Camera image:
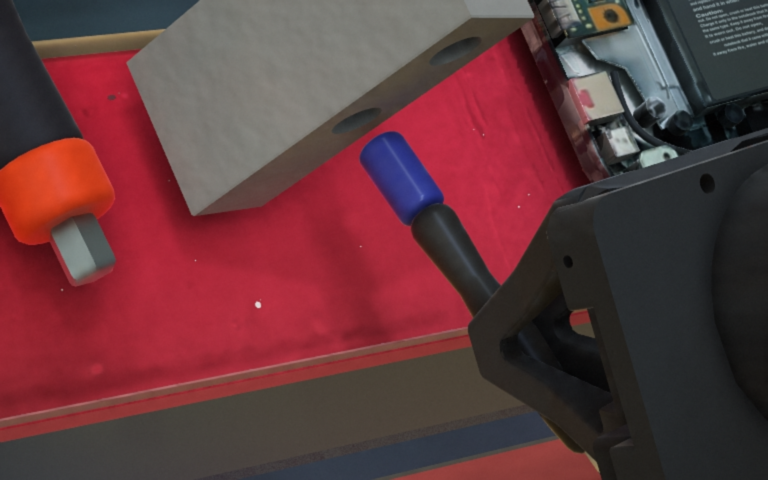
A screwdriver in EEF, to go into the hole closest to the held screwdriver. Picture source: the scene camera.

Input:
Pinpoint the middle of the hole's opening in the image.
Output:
(356, 120)
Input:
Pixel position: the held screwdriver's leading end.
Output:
(378, 145)
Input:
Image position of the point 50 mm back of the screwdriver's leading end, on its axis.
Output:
(481, 291)
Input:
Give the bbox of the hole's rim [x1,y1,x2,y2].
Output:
[331, 107, 381, 133]
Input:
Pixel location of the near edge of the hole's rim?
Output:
(353, 114)
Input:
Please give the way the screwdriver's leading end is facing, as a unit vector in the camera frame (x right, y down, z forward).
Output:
[-0.53, -0.76, 0.38]
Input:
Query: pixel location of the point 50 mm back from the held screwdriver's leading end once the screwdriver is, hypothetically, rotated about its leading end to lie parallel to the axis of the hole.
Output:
(456, 315)
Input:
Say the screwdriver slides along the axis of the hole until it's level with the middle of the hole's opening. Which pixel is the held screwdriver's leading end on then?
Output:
(366, 120)
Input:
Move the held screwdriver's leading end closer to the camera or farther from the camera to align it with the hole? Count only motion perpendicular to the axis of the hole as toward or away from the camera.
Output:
Closer
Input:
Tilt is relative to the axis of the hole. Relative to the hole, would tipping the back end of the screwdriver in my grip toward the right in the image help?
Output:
No
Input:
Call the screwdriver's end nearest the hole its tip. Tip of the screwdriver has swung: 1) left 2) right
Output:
1
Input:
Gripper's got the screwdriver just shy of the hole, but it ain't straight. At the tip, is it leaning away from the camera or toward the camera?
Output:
Away
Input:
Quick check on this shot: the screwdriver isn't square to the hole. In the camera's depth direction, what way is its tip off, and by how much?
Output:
Away from the camera, 12°
